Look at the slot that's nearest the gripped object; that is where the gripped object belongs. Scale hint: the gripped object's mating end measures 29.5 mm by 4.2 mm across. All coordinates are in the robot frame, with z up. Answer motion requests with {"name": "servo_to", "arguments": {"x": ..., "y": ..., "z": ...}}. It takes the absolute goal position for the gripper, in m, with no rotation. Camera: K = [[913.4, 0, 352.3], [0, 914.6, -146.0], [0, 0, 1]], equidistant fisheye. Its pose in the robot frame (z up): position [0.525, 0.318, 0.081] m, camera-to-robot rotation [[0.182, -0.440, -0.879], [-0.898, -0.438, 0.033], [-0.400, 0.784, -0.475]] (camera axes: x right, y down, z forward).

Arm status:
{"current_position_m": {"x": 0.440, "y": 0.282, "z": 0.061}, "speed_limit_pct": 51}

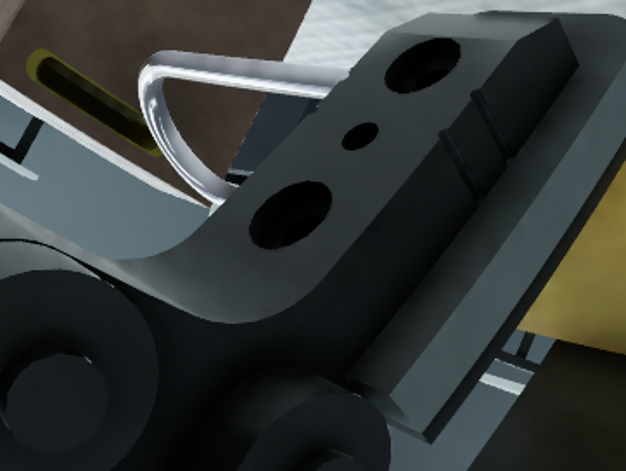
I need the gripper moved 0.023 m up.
{"name": "servo_to", "arguments": {"x": 0.440, "y": 0.282, "z": 0.084}}
